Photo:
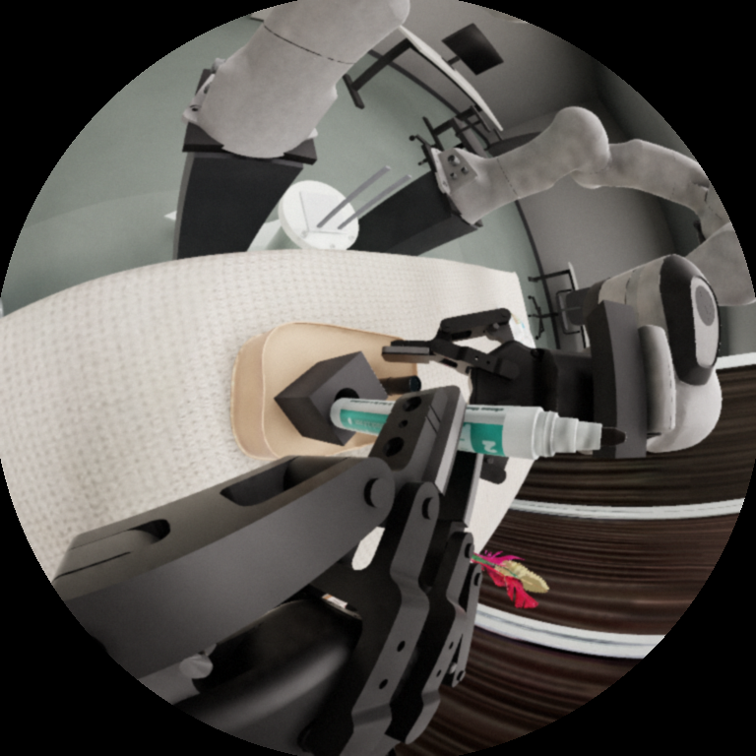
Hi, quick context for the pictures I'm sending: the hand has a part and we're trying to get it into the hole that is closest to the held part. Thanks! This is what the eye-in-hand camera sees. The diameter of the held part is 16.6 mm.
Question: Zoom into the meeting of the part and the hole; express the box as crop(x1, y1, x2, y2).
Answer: crop(280, 350, 390, 460)
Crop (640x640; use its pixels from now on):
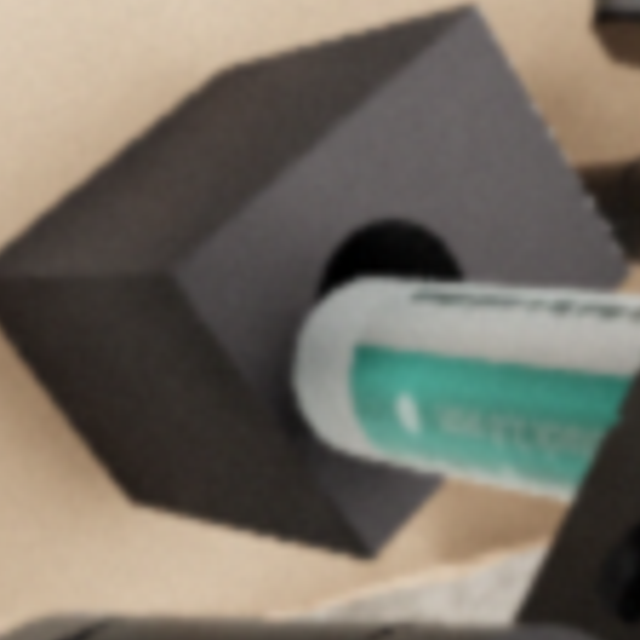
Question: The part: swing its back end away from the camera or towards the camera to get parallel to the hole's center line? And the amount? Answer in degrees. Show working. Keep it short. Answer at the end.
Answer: If it were straight, the part would be seen about 34° from end-on
It's seen about 34° from end-on
Its back end leans 34 - 34 = 0°
=> 0 degrees
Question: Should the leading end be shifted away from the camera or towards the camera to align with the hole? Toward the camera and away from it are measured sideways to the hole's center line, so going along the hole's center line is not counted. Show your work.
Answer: Leading end at [367, 366], hole at [395, 313]
Gap along the axis ≈ 0.8 mm
Pushed straight in, it lands at [362, 366]
Its miss has a component of 31.5 px towards the camera
Scale that way ≈ 8.61 px/mm
Offset = 31.5 / 8.61 = 3.7 mm
=> Away
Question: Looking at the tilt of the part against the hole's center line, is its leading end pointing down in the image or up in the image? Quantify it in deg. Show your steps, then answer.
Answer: Leading end at [367, 366]
30 mm back along its center line: [576, 395]
If it were straight, that would be at [580, 376]
The difference has a component of 19.3 px down in the image
At about 12.69 px/mm, that's 19.3 / 12.69 = 1.5 mm
Its back end leans asin(1.5 / 30) = 3° that way, so its leading end points up in the image
=> 3 degrees up
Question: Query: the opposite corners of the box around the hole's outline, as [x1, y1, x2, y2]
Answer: [316, 219, 469, 408]
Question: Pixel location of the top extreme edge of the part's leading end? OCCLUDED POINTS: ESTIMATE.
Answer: [371, 278]
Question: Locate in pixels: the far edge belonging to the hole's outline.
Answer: [469, 316]
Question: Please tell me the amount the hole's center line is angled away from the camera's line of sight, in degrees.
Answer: 35
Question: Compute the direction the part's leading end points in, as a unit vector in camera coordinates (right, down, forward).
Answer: [-0.66, 0.03, 0.75]
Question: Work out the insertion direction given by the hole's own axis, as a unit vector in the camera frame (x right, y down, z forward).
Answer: [-0.66, 0.08, 0.74]
